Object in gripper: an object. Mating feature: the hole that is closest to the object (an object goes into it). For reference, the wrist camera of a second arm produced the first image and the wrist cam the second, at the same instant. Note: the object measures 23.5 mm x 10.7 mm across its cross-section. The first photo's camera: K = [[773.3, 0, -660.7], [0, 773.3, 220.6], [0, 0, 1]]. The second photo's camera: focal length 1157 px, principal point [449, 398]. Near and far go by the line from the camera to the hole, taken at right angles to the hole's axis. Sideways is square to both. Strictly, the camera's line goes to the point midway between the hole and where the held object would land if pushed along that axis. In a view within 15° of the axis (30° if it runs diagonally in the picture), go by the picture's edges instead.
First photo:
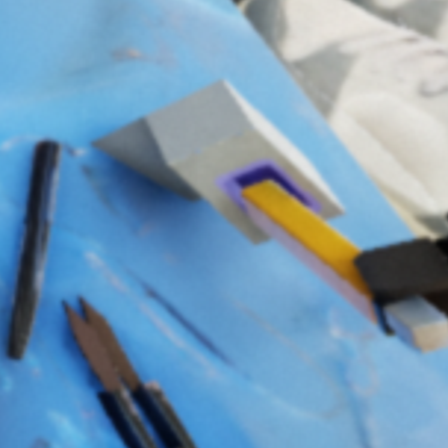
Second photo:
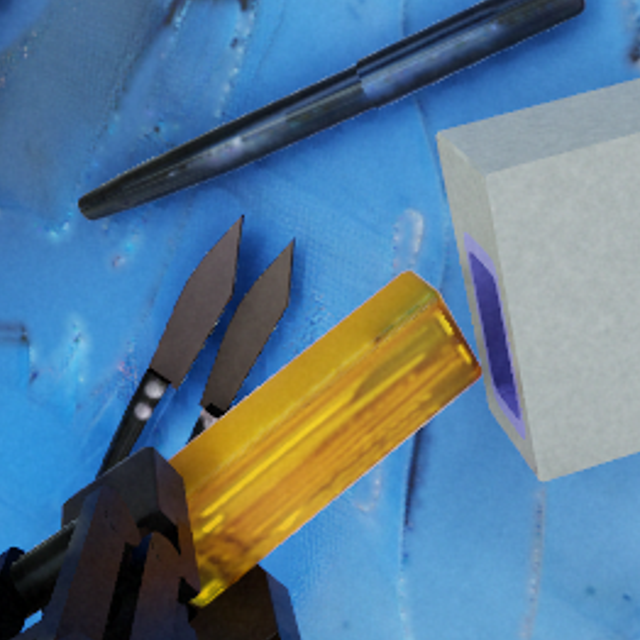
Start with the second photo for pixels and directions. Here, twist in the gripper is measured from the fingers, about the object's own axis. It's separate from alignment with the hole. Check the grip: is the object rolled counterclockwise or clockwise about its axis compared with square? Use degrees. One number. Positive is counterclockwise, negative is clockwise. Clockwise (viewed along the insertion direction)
-8
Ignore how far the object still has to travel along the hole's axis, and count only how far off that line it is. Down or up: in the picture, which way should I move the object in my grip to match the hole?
down
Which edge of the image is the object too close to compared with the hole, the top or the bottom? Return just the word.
top
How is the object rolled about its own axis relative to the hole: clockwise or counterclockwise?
clockwise
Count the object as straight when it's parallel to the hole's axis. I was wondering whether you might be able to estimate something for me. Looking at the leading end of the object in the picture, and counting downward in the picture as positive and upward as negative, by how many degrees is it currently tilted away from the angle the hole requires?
-23°
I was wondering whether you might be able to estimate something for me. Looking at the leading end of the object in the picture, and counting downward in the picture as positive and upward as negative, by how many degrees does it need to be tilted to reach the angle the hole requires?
+23°
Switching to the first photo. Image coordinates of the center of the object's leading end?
[259, 198]
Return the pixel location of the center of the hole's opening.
[267, 194]
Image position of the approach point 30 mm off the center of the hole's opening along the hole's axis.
[291, 233]
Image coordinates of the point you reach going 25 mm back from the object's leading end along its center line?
[305, 236]
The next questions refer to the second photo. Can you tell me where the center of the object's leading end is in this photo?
[449, 320]
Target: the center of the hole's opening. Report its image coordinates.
[494, 336]
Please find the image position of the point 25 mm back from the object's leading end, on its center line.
[338, 410]
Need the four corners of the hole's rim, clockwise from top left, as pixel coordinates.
[467, 247], [494, 276], [521, 424], [494, 388]
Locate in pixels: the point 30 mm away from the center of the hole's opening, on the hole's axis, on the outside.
[331, 384]
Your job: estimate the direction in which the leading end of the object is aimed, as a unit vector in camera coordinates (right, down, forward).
[0.76, -0.63, 0.14]
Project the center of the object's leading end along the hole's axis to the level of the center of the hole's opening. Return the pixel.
[486, 309]
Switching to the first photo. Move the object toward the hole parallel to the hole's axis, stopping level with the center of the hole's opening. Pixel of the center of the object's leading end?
[254, 190]
